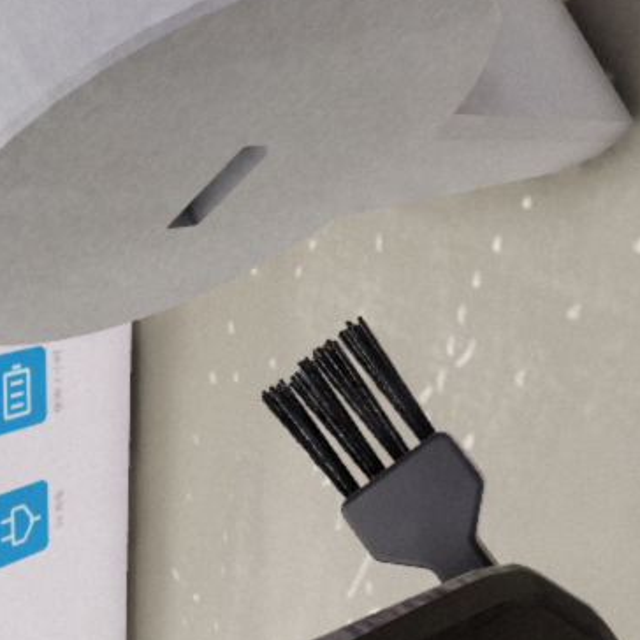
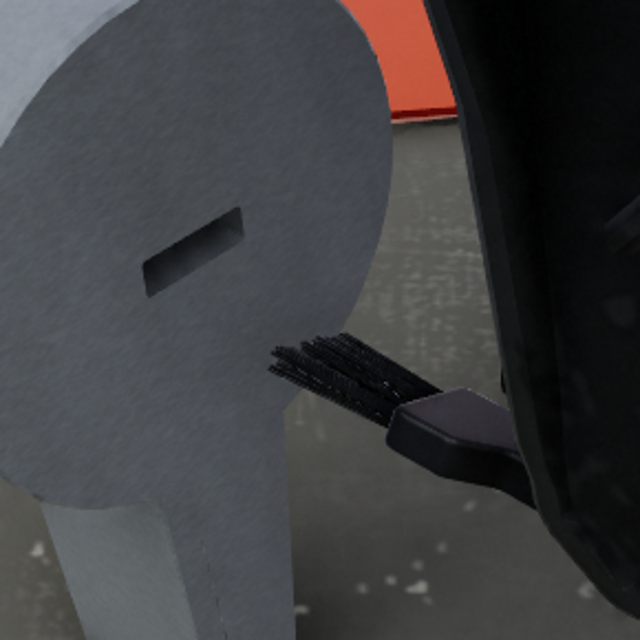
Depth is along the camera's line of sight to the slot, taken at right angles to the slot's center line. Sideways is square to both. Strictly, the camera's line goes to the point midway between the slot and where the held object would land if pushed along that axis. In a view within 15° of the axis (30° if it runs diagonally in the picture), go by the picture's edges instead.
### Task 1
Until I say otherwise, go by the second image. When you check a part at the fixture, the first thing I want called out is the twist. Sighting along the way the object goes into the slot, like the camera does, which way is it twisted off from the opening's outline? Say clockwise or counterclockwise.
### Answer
clockwise
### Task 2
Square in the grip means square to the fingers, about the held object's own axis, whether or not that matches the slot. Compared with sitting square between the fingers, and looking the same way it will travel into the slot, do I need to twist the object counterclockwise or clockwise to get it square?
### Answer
counterclockwise
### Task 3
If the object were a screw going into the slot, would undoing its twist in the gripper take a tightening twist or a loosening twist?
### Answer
It would take a loosening twist of 25 degrees.
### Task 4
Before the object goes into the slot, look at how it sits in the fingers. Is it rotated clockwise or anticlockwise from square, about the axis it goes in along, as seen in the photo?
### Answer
It's rotated clockwise from square.
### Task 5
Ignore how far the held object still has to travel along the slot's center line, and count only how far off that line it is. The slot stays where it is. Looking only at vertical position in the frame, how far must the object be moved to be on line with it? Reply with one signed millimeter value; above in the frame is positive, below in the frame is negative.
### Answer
+3 mm
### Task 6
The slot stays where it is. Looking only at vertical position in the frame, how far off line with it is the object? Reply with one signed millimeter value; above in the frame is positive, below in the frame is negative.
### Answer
-3 mm
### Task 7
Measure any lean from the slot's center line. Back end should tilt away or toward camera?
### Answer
toward
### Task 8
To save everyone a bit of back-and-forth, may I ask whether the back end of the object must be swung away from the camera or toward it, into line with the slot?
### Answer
Toward
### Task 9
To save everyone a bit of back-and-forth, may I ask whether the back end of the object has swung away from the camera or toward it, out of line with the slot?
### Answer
Away
